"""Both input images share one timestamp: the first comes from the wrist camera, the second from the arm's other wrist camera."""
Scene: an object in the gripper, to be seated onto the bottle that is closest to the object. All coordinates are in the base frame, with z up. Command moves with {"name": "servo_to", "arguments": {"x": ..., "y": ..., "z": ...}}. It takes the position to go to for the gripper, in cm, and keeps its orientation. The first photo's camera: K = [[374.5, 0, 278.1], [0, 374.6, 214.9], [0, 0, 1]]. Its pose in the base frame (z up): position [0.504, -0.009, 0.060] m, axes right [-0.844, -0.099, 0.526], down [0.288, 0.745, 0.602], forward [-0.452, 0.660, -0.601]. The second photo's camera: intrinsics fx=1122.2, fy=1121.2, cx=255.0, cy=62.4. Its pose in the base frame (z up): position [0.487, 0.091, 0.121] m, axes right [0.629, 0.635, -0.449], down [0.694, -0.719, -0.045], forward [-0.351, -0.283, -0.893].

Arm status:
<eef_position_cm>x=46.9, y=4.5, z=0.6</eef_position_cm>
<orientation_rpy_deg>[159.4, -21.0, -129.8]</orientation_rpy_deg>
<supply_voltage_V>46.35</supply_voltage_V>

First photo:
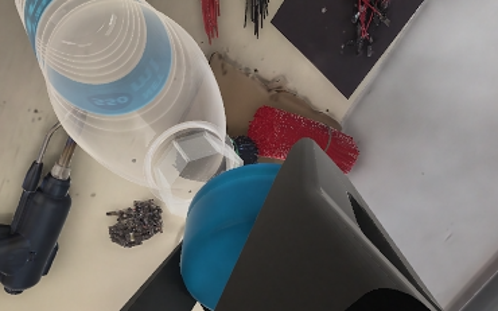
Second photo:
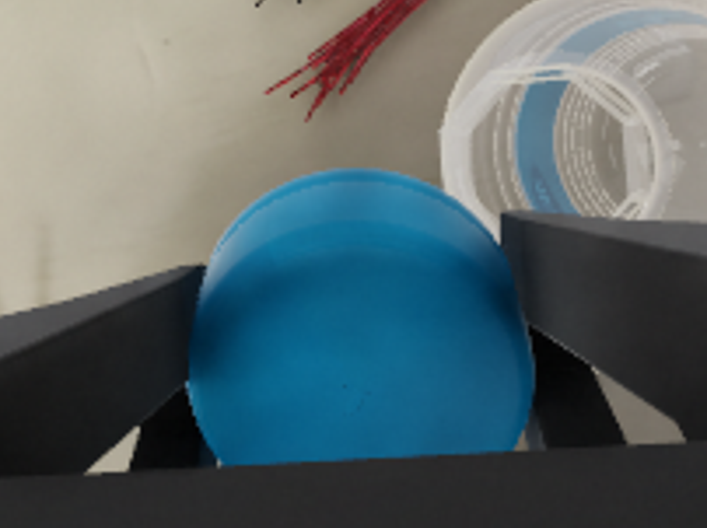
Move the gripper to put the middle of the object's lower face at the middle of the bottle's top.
{"name": "servo_to", "arguments": {"x": 46.6, "y": 6.2, "z": -3.2}}
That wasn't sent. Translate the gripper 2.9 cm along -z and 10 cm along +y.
{"name": "servo_to", "arguments": {"x": 46.9, "y": 14.5, "z": -2.3}}
